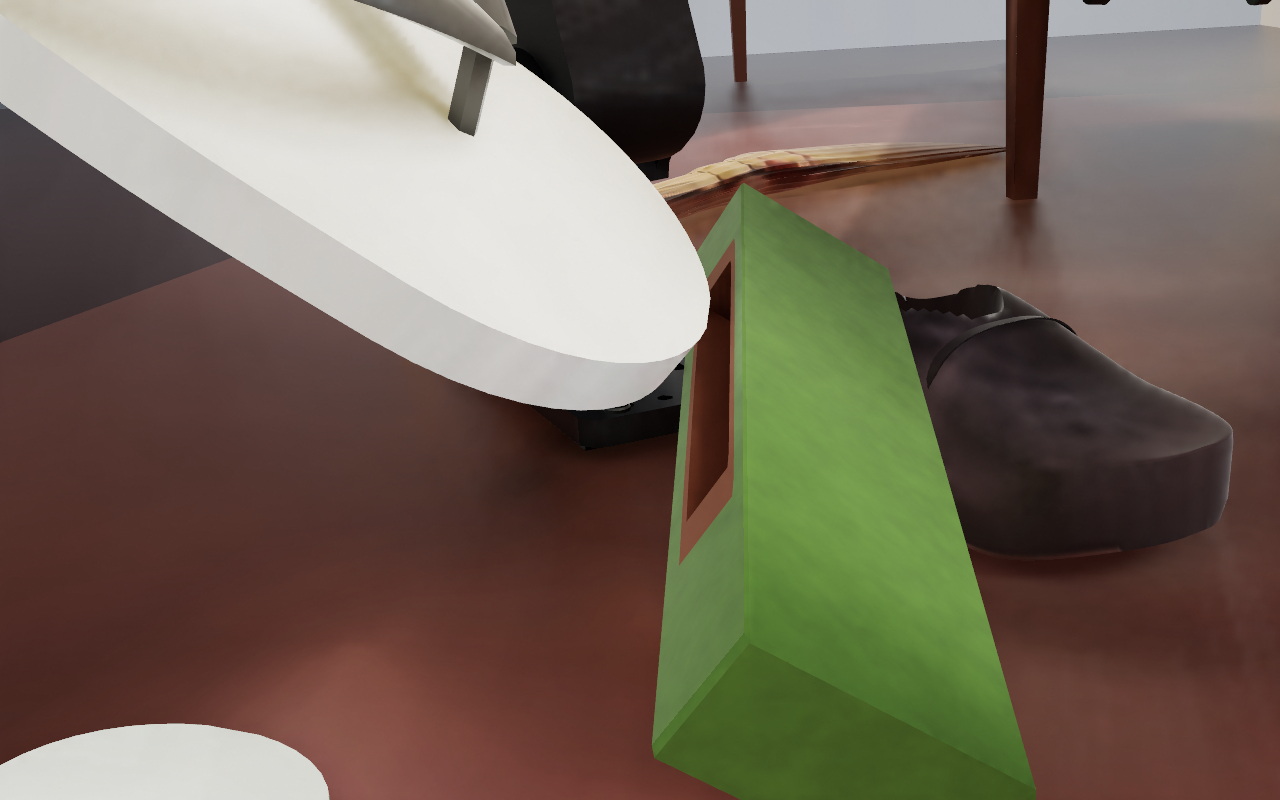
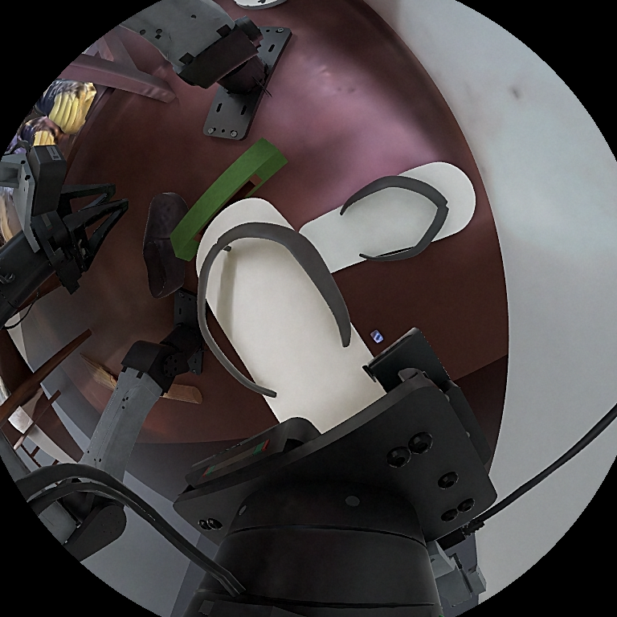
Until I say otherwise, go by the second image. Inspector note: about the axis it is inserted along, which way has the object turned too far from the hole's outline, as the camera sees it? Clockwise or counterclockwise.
clockwise
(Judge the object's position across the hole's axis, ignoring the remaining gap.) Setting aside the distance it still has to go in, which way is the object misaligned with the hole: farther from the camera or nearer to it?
Farther
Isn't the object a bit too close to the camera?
No
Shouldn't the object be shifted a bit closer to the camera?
Yes
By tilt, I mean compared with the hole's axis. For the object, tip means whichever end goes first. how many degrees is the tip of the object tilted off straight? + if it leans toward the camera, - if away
-5°
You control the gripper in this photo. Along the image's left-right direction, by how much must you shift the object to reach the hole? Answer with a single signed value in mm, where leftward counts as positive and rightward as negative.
-9.3 mm
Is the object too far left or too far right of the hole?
left
